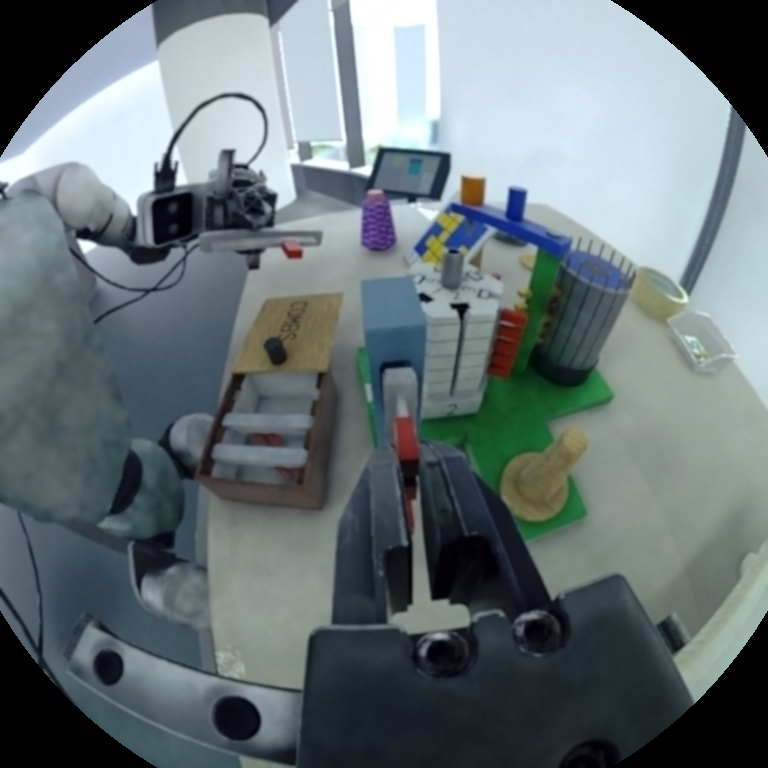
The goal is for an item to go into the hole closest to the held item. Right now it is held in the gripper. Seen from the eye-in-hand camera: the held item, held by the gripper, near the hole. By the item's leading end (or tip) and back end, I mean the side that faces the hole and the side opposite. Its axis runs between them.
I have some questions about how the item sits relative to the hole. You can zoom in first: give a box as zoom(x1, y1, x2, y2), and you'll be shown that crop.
zoom(250, 290, 520, 560)
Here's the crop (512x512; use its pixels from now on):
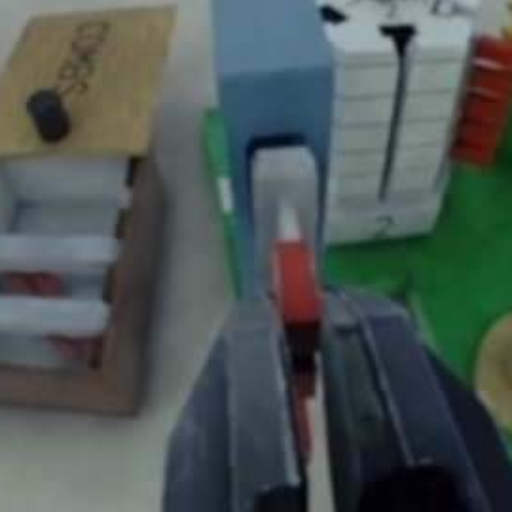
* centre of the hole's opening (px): (279, 250)
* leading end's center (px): (283, 292)
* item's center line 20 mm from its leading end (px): (291, 359)
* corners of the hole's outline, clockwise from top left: (244, 138), (308, 131), (301, 320), (261, 325)
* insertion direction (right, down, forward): [-0.09, -0.76, 0.65]
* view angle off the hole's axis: 57°
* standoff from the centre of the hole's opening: 12.6 mm
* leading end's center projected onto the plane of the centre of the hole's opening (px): (277, 247)
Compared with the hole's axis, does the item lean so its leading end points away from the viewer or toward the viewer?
away
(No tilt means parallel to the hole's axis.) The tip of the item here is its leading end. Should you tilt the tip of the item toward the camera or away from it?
toward
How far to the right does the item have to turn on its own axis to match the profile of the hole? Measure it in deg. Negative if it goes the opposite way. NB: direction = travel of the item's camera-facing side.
-1
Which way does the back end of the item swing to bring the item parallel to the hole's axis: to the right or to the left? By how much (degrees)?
0°
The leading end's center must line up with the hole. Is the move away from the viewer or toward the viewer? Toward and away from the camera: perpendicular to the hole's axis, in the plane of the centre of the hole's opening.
away
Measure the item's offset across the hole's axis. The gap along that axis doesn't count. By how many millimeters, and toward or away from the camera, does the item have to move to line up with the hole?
1.5 mm away from the camera.
